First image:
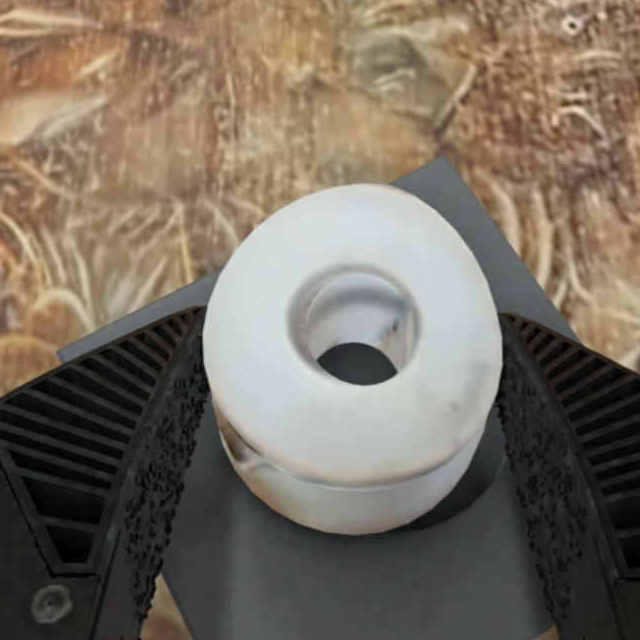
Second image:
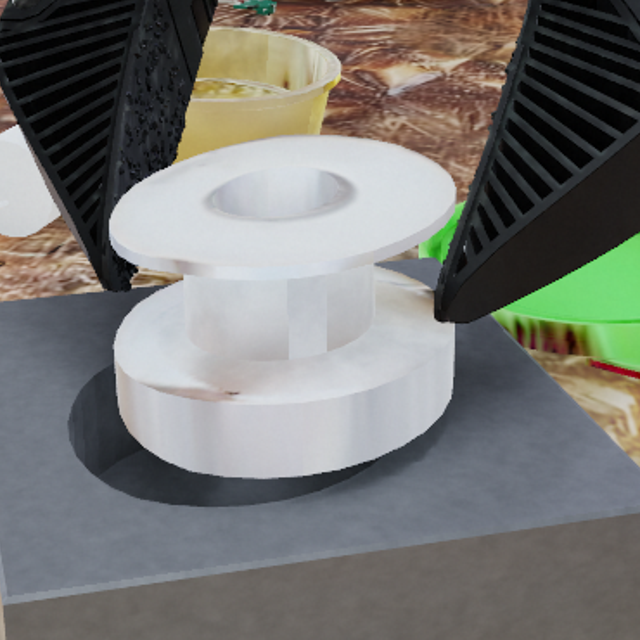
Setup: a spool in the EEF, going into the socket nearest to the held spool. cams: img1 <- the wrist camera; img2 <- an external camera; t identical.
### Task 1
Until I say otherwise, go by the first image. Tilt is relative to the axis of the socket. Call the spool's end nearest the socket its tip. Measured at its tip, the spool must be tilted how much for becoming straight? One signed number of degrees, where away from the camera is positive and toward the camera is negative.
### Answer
+2.1°

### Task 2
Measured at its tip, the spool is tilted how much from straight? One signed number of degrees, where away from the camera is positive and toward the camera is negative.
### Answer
-2.1°

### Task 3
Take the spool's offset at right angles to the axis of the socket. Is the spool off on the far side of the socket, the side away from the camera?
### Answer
No
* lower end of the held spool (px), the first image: [355, 388]
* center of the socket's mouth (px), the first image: [391, 388]
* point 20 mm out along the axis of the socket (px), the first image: [397, 352]
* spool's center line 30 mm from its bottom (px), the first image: [361, 324]
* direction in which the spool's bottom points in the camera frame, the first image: [-0.06, 0.50, 0.87]
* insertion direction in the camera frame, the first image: [-0.04, 0.47, 0.88]
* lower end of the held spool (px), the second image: [276, 382]
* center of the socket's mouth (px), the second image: [228, 412]
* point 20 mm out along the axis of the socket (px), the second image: [226, 294]
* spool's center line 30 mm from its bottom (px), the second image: [271, 199]
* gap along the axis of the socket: 5 mm
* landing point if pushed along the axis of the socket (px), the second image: [276, 413]
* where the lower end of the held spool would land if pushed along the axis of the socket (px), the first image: [354, 396]

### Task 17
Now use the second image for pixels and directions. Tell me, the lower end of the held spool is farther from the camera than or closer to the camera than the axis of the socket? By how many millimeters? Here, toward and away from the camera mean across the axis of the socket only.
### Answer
0 mm
